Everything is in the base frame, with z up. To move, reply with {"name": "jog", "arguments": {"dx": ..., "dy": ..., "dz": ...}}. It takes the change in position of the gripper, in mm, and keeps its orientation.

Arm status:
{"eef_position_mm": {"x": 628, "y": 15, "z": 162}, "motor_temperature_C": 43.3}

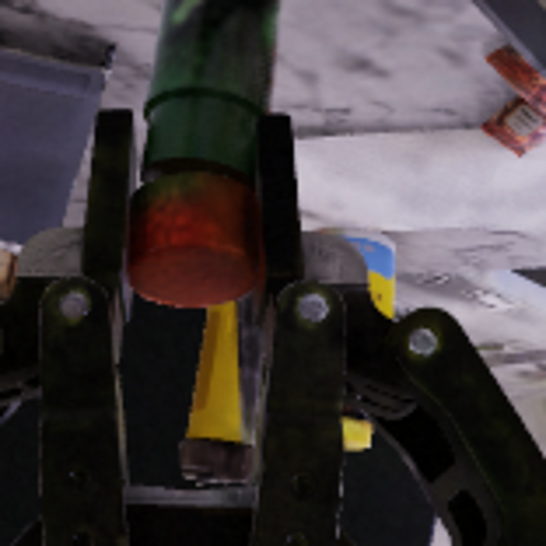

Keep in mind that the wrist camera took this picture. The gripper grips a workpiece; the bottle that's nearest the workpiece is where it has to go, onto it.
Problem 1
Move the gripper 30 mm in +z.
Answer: {"name": "jog", "arguments": {"dx": 0, "dy": 0, "dz": 30}}
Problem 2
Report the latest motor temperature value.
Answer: 43.3 C
